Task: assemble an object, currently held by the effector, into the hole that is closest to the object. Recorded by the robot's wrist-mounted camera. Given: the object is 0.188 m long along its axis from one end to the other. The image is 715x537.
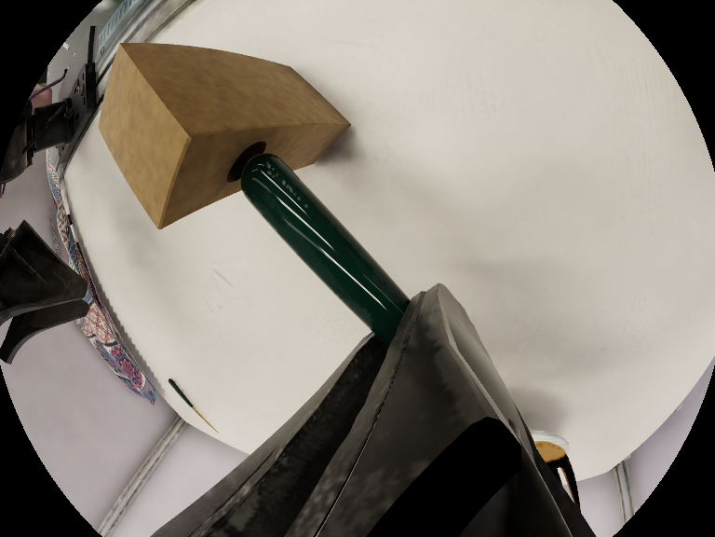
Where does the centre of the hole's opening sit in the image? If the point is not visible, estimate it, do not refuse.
(246, 162)

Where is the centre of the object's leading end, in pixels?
(250, 164)

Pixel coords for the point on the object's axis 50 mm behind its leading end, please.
(379, 304)

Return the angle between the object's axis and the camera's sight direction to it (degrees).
56°

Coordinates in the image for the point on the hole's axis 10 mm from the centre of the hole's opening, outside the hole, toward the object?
(268, 187)

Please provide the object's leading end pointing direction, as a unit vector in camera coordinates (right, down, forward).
[-0.68, -0.73, 0.01]

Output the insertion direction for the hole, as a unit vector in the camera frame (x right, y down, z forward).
[-0.66, -0.73, -0.20]

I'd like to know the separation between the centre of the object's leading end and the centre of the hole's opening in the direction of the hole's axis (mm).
1.7 mm

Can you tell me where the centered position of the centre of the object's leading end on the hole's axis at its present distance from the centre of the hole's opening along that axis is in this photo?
(249, 166)

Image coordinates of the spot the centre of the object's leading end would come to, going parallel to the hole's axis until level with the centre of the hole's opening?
(246, 160)

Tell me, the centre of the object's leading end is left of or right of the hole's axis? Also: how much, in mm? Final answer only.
Right, 0.4 mm

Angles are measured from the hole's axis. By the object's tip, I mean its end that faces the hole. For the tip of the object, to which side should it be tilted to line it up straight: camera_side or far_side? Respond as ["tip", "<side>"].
["tip", "camera_side"]
